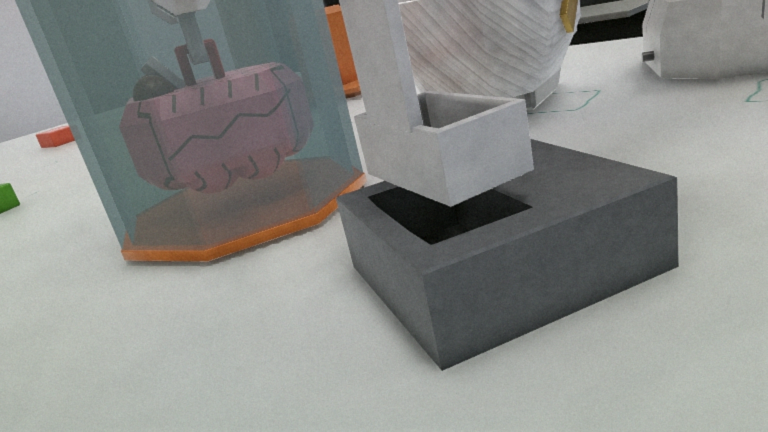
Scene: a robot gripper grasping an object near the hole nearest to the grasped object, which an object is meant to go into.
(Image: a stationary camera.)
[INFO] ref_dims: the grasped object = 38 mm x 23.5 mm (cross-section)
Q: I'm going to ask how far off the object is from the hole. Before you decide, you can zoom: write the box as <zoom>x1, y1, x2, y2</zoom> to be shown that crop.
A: <zoom>240, 0, 620, 380</zoom>
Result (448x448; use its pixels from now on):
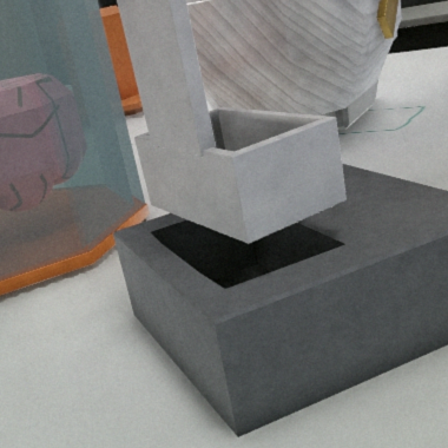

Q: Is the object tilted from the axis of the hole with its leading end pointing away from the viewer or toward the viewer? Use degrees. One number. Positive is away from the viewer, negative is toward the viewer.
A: 1

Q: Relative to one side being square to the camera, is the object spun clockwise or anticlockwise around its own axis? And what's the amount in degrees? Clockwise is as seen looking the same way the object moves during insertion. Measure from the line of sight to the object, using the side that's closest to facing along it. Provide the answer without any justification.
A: 31° anticlockwise

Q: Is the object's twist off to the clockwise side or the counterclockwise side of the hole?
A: counterclockwise

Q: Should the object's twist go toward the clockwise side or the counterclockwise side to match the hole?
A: clockwise

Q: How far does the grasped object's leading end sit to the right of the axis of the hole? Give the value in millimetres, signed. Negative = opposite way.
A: 2.1

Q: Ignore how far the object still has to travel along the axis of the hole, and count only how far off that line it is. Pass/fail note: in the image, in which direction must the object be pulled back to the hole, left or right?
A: Left

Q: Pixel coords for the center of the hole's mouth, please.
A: (236, 238)

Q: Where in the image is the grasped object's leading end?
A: (240, 203)

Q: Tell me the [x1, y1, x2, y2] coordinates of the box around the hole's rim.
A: [147, 200, 346, 290]

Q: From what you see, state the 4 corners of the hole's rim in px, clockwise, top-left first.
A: (147, 232), (246, 200), (346, 244), (222, 290)

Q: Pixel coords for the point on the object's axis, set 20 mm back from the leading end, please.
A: (221, 107)

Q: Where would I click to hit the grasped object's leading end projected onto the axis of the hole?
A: (230, 206)

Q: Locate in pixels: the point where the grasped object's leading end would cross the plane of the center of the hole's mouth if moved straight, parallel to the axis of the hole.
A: (246, 234)

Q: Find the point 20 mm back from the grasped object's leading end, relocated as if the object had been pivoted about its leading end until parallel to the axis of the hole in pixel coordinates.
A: (223, 106)
